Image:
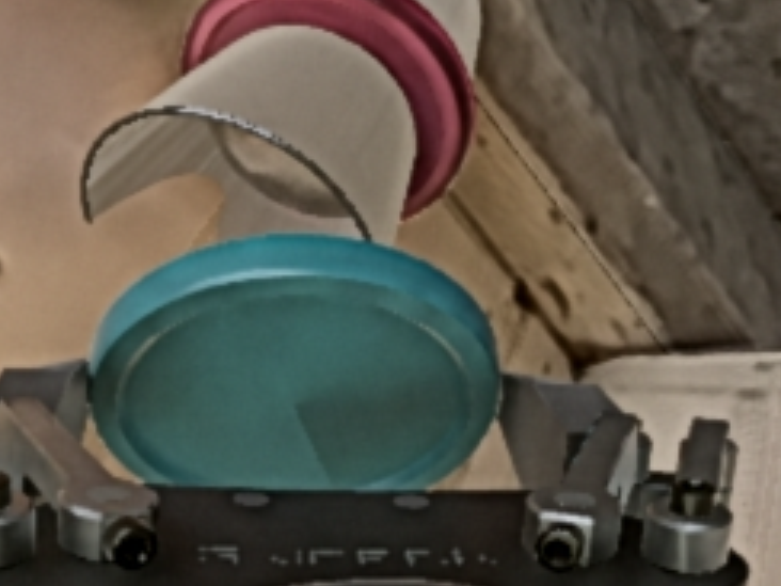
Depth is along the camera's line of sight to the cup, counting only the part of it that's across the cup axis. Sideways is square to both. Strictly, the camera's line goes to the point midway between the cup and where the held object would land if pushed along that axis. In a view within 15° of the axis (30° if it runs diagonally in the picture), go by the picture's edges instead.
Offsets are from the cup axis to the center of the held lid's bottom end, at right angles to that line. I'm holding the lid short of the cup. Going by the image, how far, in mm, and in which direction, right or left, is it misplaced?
27 mm, right
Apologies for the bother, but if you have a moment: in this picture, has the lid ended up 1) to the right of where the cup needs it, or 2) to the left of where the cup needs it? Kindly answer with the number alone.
1
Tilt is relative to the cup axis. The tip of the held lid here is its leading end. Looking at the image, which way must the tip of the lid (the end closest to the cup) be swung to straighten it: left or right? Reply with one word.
right
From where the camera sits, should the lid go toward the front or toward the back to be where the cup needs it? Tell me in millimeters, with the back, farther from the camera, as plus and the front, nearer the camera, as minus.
+16 mm
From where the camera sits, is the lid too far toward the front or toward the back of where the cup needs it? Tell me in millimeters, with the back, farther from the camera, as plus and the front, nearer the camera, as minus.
-16 mm
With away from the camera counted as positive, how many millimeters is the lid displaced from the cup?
-16 mm
